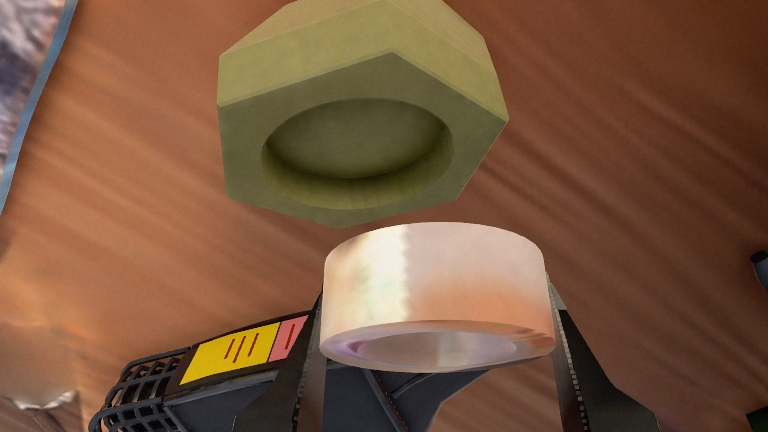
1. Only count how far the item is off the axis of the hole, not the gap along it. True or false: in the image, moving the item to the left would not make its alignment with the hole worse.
True
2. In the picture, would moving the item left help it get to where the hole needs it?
Yes
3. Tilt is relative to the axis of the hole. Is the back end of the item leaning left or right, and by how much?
Left, 7°
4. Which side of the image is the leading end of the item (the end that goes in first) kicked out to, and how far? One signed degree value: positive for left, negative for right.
-7°
